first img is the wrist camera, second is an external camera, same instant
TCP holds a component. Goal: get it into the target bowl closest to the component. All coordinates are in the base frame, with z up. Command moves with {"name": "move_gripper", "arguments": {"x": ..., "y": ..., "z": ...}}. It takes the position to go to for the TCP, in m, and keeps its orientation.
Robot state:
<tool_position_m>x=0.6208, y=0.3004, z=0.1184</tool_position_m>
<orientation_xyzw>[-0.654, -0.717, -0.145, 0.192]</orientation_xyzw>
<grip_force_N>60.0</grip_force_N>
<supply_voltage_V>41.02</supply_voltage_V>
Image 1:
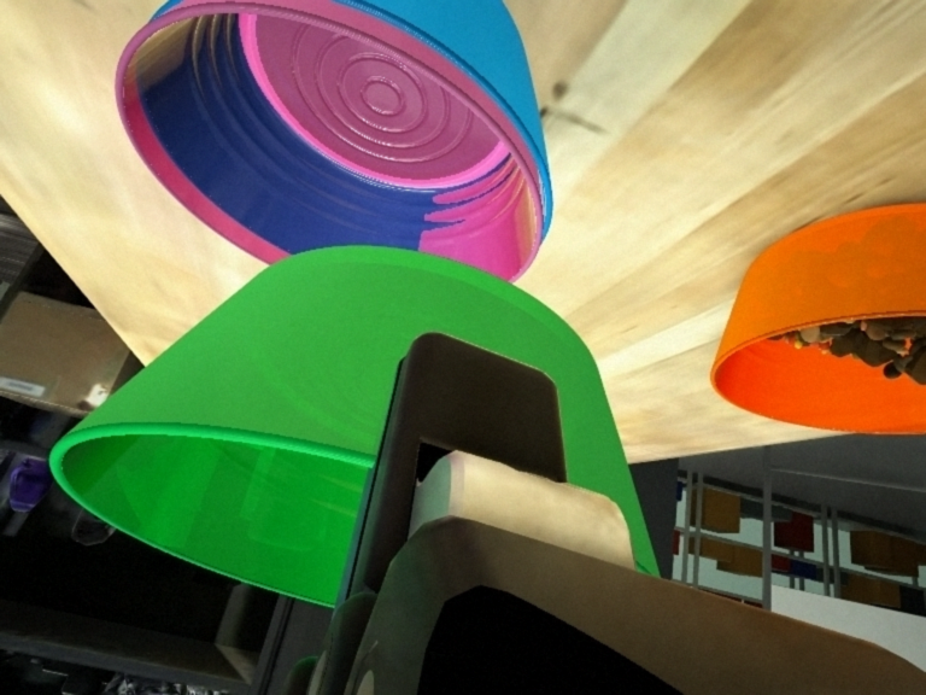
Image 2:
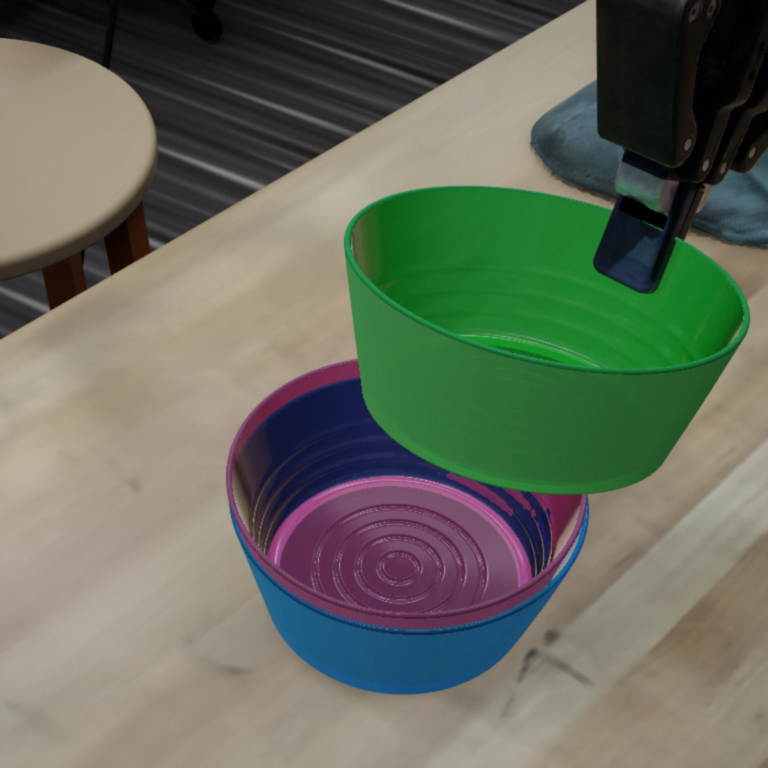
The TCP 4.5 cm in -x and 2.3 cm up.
{"name": "move_gripper", "arguments": {"x": 0.5758, "y": 0.3004, "z": 0.1414}}
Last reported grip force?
60.0 N
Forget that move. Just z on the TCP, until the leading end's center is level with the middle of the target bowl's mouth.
{"name": "move_gripper", "arguments": {"x": 0.6208, "y": 0.3004, "z": 0.0736}}
